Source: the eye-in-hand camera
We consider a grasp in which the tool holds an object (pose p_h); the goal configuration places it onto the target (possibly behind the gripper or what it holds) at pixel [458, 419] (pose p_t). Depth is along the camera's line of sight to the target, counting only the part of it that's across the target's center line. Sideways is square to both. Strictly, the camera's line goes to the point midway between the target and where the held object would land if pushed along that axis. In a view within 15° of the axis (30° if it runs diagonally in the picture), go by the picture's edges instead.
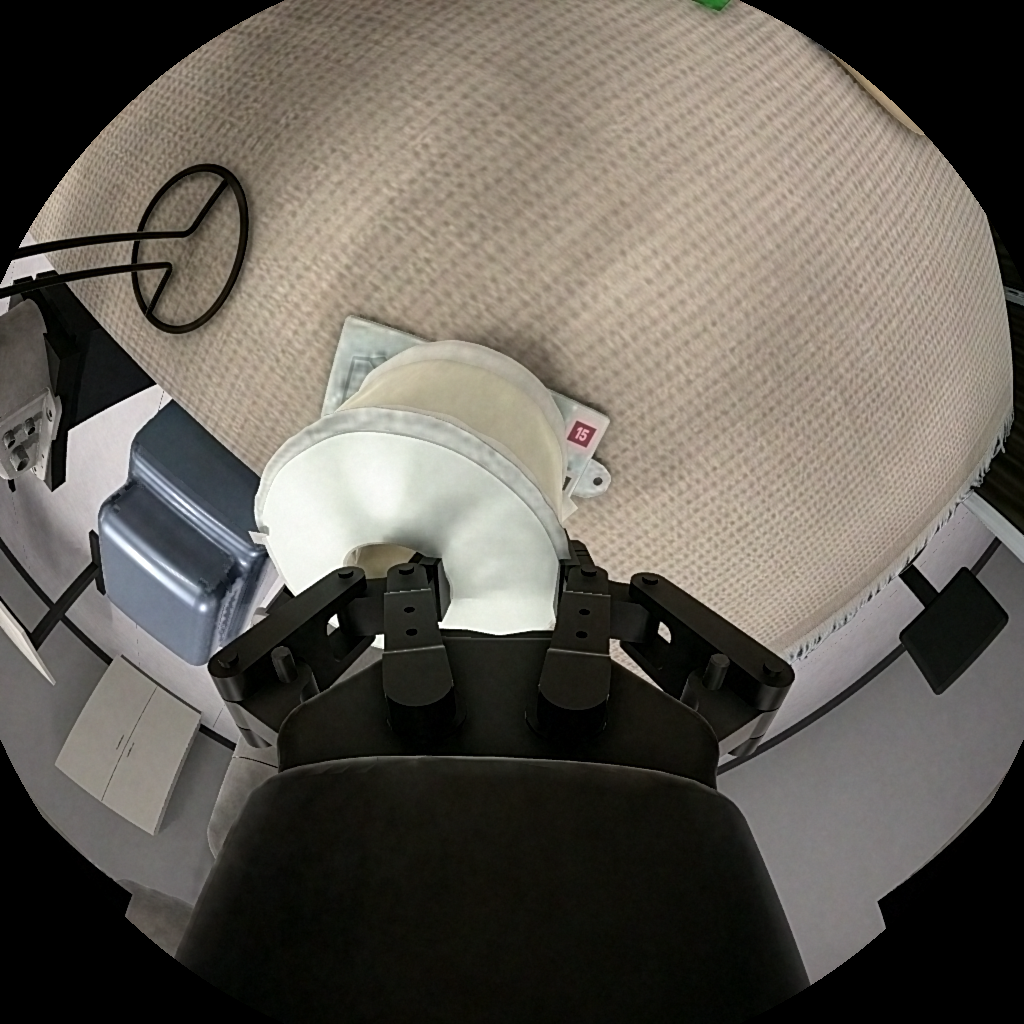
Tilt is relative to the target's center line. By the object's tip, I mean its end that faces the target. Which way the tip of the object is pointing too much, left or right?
It points too much to the right.
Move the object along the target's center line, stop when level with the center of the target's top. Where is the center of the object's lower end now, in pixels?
(453, 437)
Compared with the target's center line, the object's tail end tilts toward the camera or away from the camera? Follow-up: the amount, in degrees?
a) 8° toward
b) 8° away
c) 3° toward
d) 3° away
b
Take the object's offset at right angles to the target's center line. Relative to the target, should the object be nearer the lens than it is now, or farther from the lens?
Nearer
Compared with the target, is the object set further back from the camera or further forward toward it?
Further back
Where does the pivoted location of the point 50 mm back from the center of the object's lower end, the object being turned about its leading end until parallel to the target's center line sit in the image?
(432, 493)
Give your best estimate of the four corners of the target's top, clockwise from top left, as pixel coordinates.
(344, 315), (614, 418), (560, 516), (317, 429)
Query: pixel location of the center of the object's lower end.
(448, 451)
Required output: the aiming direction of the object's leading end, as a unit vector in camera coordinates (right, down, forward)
[0.11, -0.61, 0.79]
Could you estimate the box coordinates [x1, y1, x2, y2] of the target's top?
[317, 315, 614, 516]
